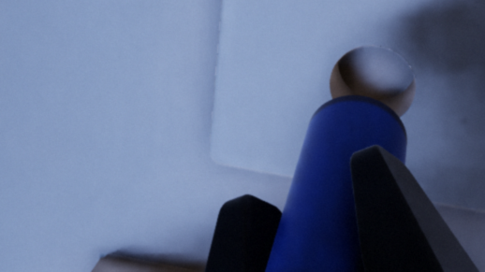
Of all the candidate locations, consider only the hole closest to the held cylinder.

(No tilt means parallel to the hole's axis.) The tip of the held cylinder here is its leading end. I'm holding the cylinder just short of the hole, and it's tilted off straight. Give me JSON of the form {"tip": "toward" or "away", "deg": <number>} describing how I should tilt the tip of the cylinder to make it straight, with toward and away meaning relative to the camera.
{"tip": "away", "deg": 8}

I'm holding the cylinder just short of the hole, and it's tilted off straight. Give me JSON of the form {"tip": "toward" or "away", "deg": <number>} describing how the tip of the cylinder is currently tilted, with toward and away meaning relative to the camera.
{"tip": "toward", "deg": 8}

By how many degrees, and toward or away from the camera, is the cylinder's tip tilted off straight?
8 degrees, toward the camera.

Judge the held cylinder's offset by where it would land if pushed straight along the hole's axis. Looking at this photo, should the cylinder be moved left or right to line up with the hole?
It should be moved right.

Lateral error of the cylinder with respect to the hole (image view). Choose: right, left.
Left

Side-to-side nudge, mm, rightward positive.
0.8 mm

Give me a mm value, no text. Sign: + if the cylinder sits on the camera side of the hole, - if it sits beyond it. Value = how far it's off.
2.5
